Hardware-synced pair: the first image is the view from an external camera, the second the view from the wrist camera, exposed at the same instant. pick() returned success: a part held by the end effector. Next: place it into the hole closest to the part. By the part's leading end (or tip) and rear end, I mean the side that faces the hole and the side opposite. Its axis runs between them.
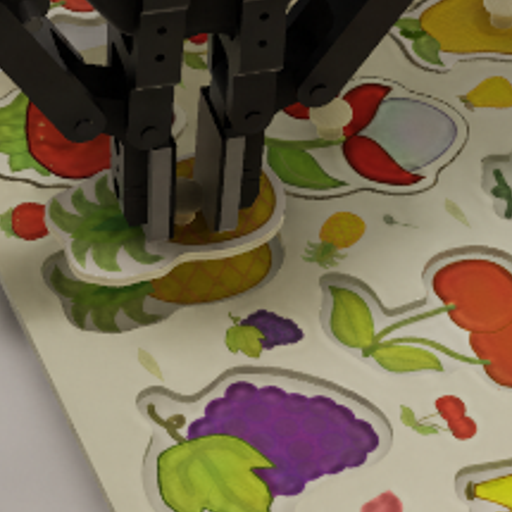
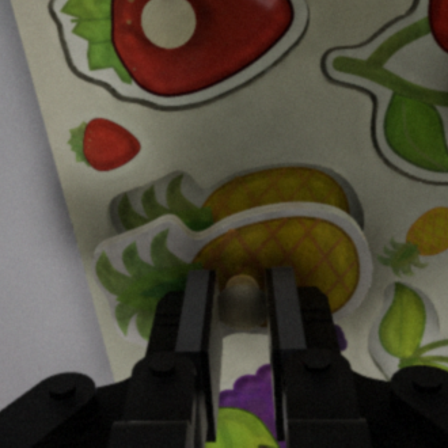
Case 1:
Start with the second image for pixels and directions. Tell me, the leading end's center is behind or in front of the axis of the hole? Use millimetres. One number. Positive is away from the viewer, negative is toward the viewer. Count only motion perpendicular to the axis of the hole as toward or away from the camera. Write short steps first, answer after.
The second image: leading end at (231, 271), hole at (234, 234)
The first image: leading end at (168, 216), hole at (167, 266)
Let g be the gap along the axis, d the offset away from the second image's camera, and s the offset to the right in the second image
s ≈ 0.8 mm
In the second image it looks 9.1 mm out along the axis: 0.45 g + 0.89 d = 9.1
In the first image it looks 14.2 mm out along the axis: 0.69 g - 0.73 d + 0.02 s = 14.2
Solving: g = 20.4 mm, d = -0.1 mm
So: -0.1

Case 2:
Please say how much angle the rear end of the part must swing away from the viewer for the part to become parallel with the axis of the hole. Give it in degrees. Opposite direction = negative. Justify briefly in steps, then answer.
If it were straight, the part would be seen about 30° from end-on
It's seen about 35° from end-on
Its rear end leans 35 - 30 = 5° away from the viewer, so its leading end points toward the viewer
So: -5

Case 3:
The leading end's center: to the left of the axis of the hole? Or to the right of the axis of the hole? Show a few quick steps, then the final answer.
Leading end at (231, 271), hole at (234, 234)
Gap along the axis ≈ 20.4 mm
Pushed straight in, it lands at (237, 234)
Its miss has a component of 3.1 px to the right
Scale that way ≈ 3.66 px/mm
Offset = 3.1 / 3.66 = 0.8 mm
So: Right

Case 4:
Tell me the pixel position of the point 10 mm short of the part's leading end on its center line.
(231, 295)

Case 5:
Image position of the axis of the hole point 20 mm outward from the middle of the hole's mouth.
(228, 270)

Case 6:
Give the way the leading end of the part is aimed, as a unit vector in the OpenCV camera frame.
[0.09, -0.46, 0.88]

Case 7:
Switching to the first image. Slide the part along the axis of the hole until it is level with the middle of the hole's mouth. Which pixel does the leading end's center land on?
(170, 266)

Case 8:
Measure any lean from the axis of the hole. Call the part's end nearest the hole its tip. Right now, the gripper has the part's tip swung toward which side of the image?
Left

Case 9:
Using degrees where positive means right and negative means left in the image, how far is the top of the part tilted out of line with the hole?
5°
